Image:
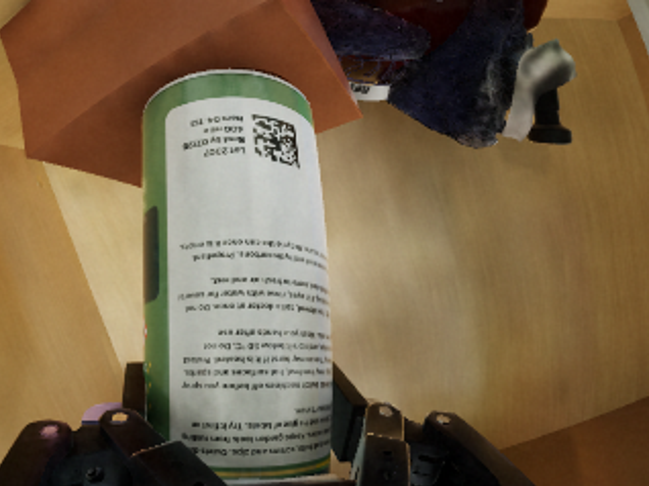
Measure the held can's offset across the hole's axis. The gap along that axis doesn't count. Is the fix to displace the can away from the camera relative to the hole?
Yes
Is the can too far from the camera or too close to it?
Too close to the camera, by 14.1 mm.
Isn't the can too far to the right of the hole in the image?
Yes
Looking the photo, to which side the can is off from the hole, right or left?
Right
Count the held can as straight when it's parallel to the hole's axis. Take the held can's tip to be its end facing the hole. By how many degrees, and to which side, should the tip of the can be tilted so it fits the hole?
11.2° to the left
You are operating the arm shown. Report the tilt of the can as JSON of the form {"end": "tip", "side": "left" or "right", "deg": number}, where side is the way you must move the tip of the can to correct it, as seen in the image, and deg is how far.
{"end": "tip", "side": "left", "deg": 11.2}
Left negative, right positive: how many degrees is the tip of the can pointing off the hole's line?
11.2°
